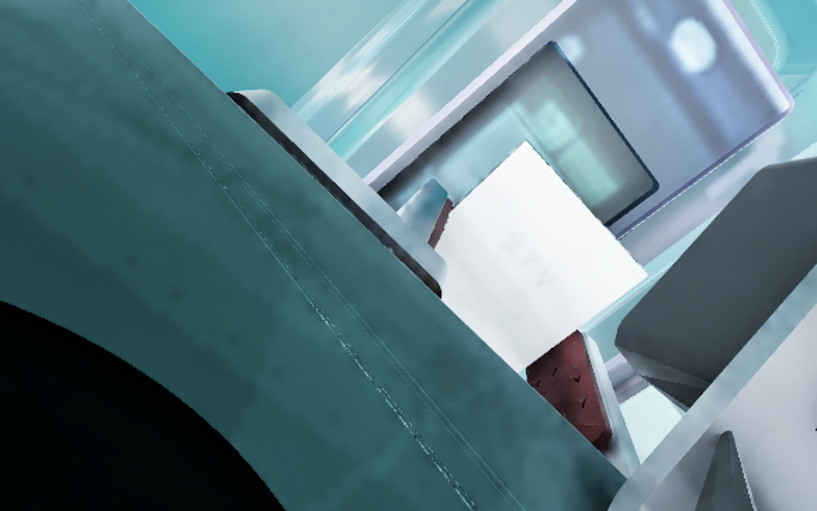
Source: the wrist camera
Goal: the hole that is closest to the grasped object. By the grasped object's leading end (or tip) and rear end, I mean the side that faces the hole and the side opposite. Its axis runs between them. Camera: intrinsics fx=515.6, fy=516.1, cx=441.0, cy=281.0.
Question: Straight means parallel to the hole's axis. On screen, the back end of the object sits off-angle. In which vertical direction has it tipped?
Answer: Down
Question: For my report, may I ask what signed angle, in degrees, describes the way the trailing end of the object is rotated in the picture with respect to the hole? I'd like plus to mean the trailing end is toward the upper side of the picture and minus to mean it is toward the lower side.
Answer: -5°
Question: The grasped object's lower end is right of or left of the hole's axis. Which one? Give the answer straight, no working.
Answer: left
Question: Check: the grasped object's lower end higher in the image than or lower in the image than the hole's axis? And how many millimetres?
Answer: 21.0 mm lower
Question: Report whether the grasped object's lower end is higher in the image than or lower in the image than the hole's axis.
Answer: lower
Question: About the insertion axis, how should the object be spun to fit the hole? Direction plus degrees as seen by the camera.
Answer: CW 4°
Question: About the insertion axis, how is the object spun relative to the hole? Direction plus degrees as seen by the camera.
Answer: CCW 4°
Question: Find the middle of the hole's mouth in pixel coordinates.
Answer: (492, 208)
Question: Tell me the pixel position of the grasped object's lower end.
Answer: (479, 296)
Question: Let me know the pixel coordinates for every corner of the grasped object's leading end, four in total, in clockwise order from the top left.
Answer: (333, 320), (525, 137), (644, 269), (443, 420)
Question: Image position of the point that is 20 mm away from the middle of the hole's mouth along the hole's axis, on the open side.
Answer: (493, 222)
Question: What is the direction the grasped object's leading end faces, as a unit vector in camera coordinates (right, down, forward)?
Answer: [0.12, -0.37, 0.92]
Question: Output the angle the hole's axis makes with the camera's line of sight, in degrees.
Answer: 9
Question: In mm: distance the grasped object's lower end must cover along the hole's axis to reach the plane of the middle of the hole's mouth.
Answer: Can't tell exactly from nearly end-on: about 0 to 8 mm. A side view would help.
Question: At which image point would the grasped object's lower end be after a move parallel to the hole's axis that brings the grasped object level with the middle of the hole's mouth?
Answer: (479, 288)
